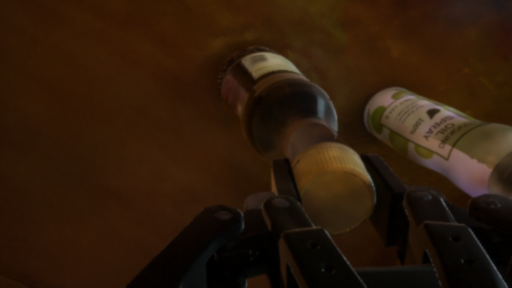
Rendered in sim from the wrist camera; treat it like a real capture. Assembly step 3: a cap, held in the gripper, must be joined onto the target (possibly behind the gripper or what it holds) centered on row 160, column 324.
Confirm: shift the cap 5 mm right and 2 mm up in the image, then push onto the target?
Not yet. Tilt the cap's rear end 9 degrees right and 7 degrees up in the image, pivoting on its leading end. Then make that move, and push it straight on.
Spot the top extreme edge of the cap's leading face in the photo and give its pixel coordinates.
(328, 141)
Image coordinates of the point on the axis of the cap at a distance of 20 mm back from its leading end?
(335, 204)
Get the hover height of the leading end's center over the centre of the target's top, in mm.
14 mm
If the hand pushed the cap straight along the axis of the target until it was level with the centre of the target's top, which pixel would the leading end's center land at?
(314, 165)
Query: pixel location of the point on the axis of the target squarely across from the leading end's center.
(335, 172)
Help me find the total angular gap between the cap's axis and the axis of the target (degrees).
11 degrees
